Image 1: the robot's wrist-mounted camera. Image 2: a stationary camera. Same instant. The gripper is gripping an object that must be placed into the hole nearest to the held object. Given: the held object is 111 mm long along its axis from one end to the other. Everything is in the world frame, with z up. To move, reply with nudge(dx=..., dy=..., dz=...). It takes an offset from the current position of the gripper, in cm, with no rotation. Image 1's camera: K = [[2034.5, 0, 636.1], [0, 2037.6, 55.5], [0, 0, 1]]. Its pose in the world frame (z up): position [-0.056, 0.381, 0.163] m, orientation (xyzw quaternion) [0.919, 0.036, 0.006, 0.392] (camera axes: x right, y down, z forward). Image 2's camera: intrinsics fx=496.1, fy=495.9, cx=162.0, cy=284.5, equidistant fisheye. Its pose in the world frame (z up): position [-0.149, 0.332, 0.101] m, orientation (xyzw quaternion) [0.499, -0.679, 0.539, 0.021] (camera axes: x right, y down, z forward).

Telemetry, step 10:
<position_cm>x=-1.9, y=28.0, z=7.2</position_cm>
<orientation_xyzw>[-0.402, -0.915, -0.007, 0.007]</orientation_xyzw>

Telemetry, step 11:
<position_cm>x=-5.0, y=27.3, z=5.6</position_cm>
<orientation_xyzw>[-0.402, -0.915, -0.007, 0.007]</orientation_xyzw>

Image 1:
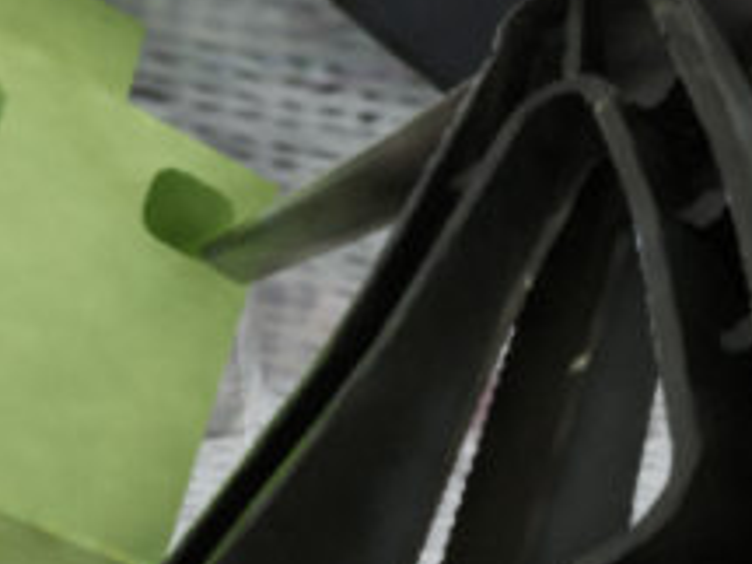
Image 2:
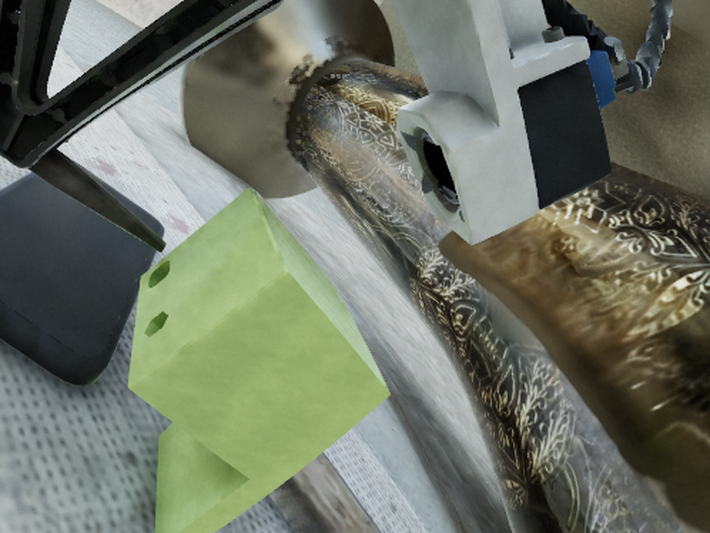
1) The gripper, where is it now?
x=-5.0, y=27.3, z=5.6
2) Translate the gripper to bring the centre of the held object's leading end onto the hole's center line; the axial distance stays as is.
nudge(dx=-0.2, dy=0.3, dz=-0.4)
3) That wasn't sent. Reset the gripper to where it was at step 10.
nudge(dx=3.1, dy=0.7, dz=1.6)
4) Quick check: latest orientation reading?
[-0.402, -0.915, -0.007, 0.007]
